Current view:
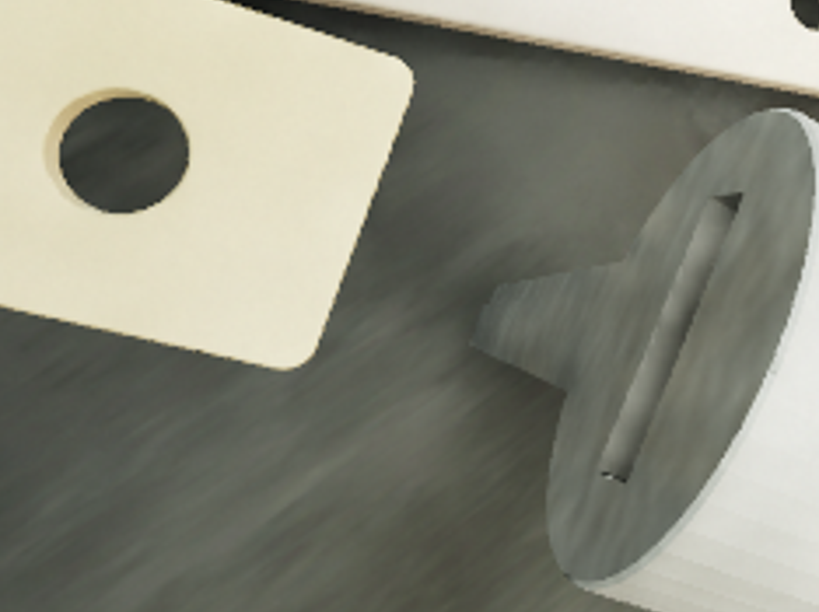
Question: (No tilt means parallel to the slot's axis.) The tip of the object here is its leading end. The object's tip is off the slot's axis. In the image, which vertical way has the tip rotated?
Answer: Up
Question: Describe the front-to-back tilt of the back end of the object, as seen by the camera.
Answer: Leaning away from the camera
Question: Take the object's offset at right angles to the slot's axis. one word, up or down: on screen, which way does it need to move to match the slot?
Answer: up
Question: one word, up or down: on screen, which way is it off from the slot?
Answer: down
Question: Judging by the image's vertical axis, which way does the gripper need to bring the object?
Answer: Up
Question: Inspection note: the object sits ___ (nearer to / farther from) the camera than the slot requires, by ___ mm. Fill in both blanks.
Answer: Nearer to, 4.0 mm
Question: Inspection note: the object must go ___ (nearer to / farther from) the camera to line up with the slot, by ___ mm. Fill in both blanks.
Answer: Farther from, 4.0 mm
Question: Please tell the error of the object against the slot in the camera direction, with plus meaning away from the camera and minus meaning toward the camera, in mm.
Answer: -4.0 mm
